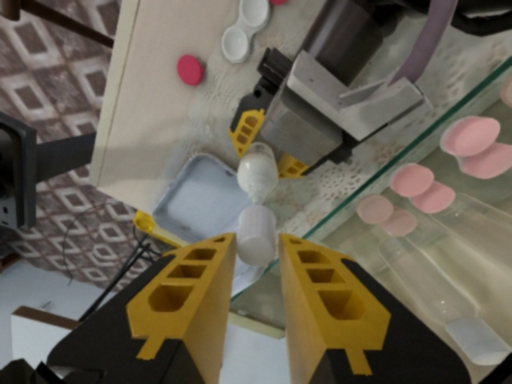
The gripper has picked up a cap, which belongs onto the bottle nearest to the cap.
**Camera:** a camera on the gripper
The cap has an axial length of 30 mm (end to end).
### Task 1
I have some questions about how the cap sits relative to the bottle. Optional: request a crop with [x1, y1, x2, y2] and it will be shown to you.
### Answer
[220, 180, 320, 280]
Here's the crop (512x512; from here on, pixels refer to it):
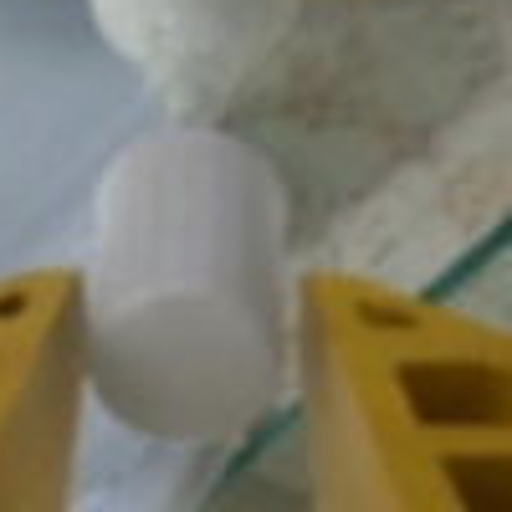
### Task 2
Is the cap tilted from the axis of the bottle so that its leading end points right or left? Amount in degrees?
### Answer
0°
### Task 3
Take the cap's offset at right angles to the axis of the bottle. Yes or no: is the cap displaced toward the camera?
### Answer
Yes
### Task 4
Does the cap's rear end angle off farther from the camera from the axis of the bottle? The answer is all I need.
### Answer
No
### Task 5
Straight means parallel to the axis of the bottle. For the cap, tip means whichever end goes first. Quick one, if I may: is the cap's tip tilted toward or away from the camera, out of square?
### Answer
Away
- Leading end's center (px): (190, 208)
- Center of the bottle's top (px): (191, 121)
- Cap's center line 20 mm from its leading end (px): (187, 307)
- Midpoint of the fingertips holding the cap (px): (188, 304)
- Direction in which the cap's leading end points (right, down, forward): [0.02, -0.39, 0.92]
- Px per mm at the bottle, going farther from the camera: 5.3
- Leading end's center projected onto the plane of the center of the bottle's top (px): (193, 112)
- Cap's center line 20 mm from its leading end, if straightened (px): (187, 323)
